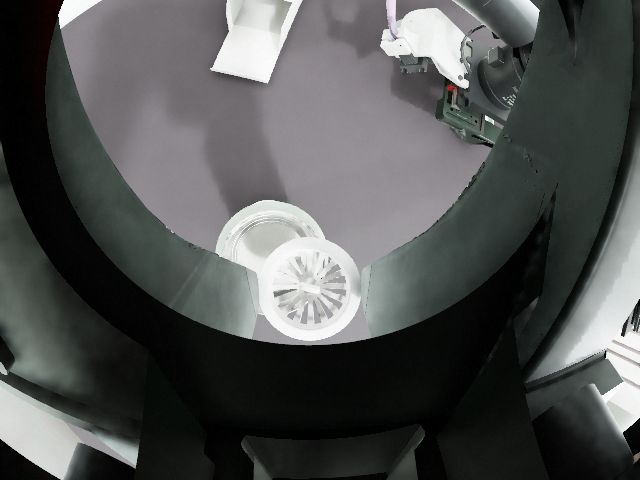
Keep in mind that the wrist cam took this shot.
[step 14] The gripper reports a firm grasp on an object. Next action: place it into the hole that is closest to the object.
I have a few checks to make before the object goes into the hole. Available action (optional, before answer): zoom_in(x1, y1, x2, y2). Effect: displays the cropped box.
zoom_in(130, 170, 440, 480)
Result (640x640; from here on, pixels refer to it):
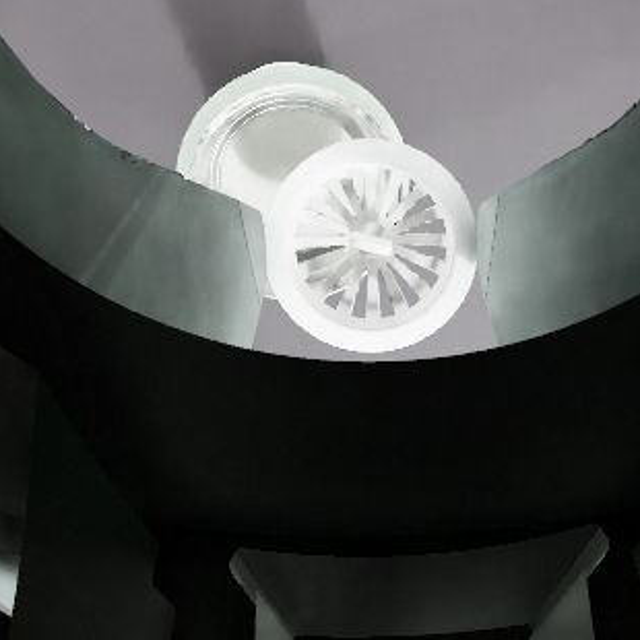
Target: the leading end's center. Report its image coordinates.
[371, 239]
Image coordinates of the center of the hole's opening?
[295, 199]
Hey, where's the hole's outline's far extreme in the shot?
[329, 291]
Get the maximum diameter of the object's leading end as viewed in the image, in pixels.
138
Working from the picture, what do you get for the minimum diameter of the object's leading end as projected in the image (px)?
135
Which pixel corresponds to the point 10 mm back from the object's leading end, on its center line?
[370, 243]
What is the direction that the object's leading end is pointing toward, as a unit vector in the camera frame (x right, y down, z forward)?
[-0.01, 0.07, 1.00]
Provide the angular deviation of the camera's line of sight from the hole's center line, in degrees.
14
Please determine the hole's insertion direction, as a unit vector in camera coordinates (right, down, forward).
[-0.19, -0.14, 0.97]
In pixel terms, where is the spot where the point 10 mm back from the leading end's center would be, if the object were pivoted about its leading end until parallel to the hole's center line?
[379, 254]
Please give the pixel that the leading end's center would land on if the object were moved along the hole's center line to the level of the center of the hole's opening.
[367, 231]
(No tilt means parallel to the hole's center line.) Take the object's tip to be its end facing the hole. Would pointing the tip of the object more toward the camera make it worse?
No
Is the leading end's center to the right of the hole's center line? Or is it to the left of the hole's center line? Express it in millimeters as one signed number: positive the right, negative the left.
+13
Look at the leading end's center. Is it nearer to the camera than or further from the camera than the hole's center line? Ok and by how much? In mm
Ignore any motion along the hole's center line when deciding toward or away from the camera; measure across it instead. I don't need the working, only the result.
13 mm further
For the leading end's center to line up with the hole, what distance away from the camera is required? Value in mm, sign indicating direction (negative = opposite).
-13
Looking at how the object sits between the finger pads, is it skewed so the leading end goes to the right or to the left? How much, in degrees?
0 degrees
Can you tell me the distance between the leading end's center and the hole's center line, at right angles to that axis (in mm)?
18
